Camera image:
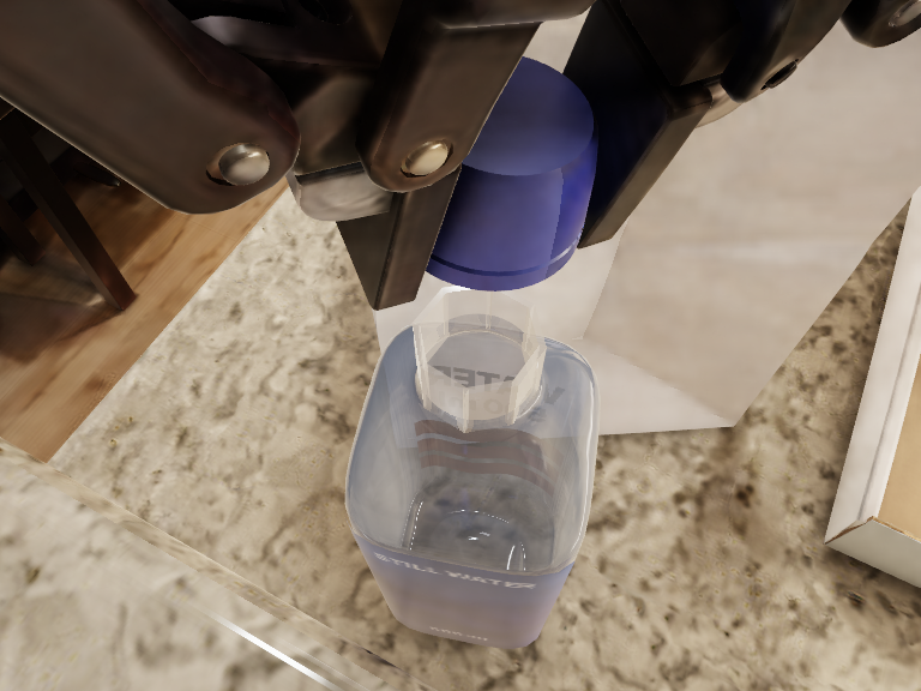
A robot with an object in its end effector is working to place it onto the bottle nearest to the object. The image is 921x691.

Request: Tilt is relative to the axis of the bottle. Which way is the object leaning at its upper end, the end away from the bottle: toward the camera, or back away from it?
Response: Back away from it

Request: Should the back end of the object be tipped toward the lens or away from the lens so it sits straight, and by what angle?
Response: Toward the lens, 2°

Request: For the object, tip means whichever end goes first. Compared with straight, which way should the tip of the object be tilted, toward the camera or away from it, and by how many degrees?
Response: Away from the camera, 2°

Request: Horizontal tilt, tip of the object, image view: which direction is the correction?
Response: Right

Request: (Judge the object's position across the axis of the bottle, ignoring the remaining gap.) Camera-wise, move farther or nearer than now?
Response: Nearer

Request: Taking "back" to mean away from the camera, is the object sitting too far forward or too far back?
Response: too far back
